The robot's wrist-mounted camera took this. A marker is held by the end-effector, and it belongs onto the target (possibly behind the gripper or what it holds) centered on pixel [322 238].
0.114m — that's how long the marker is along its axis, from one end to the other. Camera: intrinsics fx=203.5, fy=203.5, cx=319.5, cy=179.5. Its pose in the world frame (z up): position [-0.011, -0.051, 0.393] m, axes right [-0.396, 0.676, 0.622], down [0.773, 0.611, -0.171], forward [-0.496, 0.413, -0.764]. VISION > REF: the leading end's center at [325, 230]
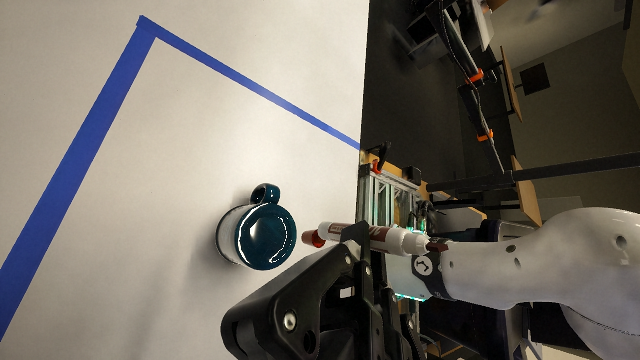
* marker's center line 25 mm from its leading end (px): [340, 232]
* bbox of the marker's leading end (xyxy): [317, 220, 332, 239]
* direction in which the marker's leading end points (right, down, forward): [-0.54, 0.12, 0.83]
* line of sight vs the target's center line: 39.3 degrees
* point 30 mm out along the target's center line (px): [344, 240]
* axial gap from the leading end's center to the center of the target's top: 3 mm
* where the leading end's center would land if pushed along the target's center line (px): [323, 230]
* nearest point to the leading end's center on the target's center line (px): [324, 238]

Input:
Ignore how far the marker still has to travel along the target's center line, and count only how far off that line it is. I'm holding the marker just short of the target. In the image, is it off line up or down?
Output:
up

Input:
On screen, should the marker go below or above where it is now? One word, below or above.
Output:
below

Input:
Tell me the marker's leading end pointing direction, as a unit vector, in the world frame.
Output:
[-0.11, 0.05, -0.99]

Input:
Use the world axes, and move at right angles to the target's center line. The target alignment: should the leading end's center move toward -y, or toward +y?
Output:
+y

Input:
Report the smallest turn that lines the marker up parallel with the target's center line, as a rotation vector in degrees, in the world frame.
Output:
[-3, -6, 0]

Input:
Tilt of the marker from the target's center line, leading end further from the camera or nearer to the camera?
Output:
further

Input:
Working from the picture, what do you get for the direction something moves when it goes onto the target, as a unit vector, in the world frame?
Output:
[0.00, 0.00, -1.00]

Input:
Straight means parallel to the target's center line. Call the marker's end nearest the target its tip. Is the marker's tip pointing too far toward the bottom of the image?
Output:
No

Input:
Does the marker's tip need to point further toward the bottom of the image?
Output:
Yes
